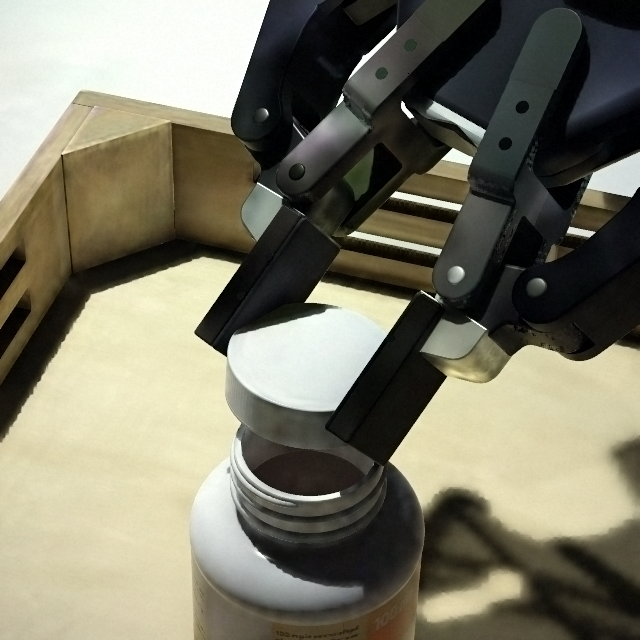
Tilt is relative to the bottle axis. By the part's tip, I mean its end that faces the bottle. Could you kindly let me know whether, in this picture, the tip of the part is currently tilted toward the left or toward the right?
The tip is tilted toward the left.
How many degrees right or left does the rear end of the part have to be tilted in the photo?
3° left.
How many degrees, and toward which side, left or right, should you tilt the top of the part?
3 degrees, left
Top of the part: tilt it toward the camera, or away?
Toward
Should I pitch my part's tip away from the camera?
Yes.
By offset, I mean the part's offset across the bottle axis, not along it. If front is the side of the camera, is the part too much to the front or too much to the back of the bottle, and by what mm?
Too much to the back, 12.6 mm.
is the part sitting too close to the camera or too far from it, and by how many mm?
too far from the camera, 12.6 mm
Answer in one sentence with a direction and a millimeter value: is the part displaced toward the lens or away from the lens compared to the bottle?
It is displaced 12.6 mm away from the lens.
